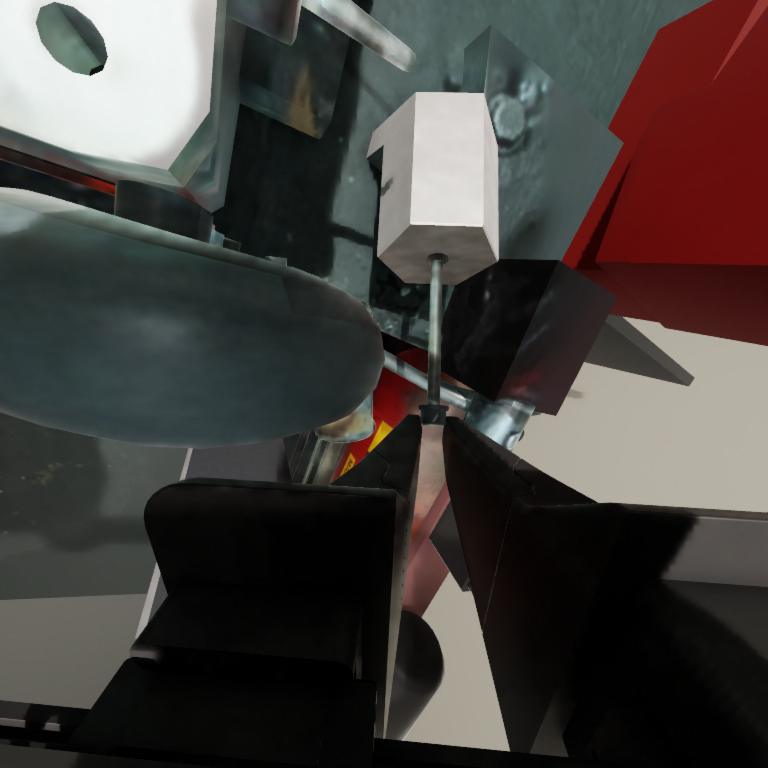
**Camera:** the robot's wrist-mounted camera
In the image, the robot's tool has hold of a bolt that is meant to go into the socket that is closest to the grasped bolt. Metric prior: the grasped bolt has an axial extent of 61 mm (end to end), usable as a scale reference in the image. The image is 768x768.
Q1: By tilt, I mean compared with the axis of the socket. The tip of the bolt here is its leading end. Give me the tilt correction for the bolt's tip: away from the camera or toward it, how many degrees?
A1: Toward the camera, 2.4°

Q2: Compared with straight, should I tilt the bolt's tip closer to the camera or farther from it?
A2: Closer to the camera.
